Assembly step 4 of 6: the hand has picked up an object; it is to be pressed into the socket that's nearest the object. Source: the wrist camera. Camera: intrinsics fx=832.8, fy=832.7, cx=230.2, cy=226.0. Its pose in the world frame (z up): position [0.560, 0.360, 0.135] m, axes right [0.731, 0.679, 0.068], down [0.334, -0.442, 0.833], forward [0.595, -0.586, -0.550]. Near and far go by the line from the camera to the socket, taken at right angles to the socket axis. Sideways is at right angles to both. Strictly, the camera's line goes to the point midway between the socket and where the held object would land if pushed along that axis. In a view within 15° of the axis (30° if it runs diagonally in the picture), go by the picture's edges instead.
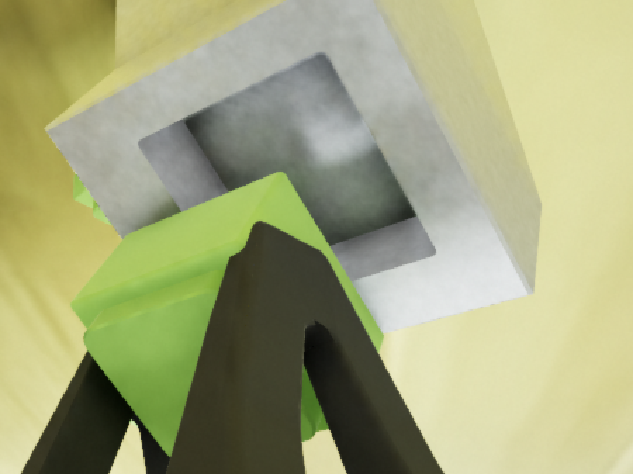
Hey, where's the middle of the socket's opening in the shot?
(282, 196)
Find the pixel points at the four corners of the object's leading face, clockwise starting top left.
(124, 235), (283, 168), (386, 337), (225, 379)
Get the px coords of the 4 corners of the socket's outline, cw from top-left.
(135, 142), (323, 49), (438, 254), (249, 313)
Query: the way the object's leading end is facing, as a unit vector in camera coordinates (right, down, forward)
[0.34, -0.52, 0.78]
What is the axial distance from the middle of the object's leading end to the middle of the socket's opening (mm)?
1 mm
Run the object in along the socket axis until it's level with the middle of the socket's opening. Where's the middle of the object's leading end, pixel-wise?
(253, 282)
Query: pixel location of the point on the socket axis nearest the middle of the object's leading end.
(280, 199)
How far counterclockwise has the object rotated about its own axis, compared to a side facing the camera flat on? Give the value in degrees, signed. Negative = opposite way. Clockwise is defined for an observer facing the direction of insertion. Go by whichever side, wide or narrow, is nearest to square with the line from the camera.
-34
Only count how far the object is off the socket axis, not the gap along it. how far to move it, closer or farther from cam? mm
closer, 17 mm
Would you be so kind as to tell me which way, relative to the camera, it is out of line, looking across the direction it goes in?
Away from the camera
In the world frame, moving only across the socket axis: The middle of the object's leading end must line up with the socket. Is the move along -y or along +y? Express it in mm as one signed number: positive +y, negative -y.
15
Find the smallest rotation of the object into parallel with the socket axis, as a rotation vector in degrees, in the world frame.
[0, 0, 0]
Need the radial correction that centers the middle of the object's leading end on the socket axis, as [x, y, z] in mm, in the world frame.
[-7.8, 14.7, -5.0]
